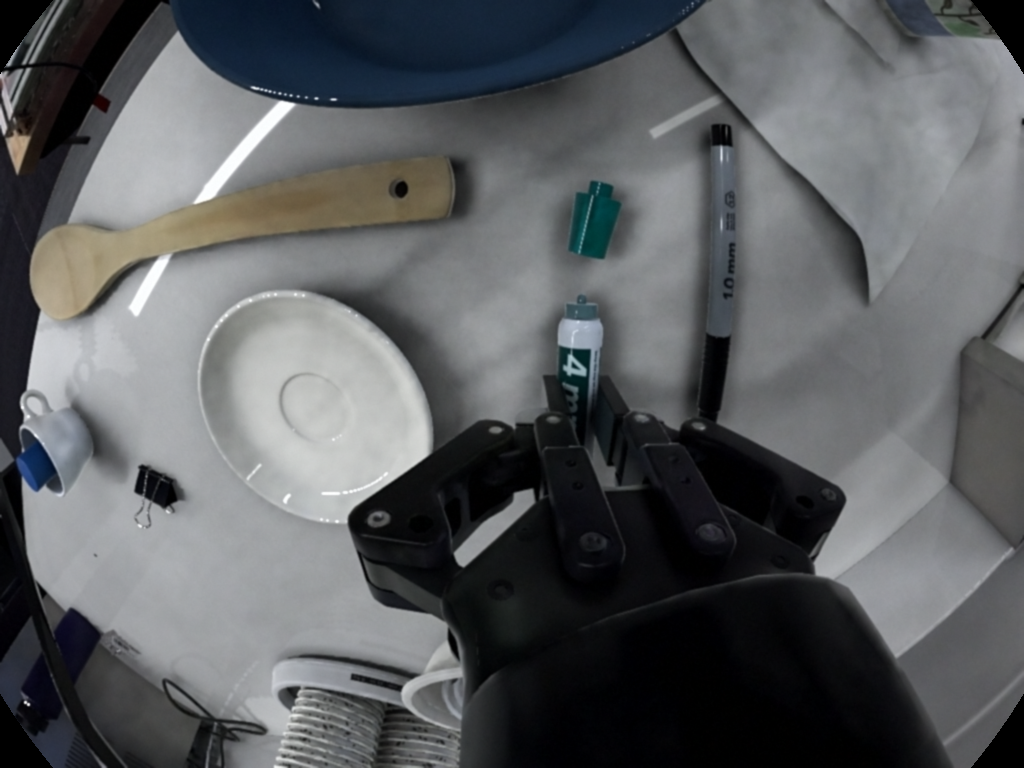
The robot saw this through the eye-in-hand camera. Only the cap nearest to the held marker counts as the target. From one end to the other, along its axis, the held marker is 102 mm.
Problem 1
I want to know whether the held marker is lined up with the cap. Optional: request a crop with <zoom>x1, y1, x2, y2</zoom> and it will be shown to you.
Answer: <zoom>470, 220, 680, 430</zoom>
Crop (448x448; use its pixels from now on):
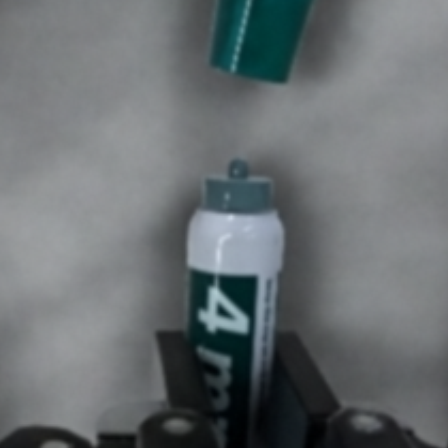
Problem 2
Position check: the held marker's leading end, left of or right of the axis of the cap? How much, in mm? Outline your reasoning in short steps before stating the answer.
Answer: Leading end at [238, 158], cap at [247, 73]
Gap along the axis ≈ 15.4 mm
Pushed straight in, it lands at [258, 76]
Its miss has a component of 11.0 px right
Scale that way ≈ 5.65 px/mm
Offset = 11.0 / 5.65 = 1.9 mm
Final answer: 1.9 mm right
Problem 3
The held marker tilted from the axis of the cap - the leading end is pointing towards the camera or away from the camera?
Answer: away
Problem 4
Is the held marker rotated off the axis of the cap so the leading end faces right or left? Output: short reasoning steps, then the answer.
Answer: Leading end at [238, 158]
50 mm back along its center line: [225, 418]
If it were straight, that would be at [177, 398]
The difference has a component of 50.4 px right
At about 5.04 px/mm, that's 50.4 / 5.04 = 10.0 mm
Its rear end leans asin(10.0 / 50) = 12° that way, so its leading end points left
Final answer: left
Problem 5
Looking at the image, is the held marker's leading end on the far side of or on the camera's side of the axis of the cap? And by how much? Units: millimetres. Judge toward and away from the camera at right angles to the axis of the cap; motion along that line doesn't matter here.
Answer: Unclear from this view: somewhere between 10.0 mm to the camera's side and 9.0 mm to the far side. I'd look again from closer, or from another side.
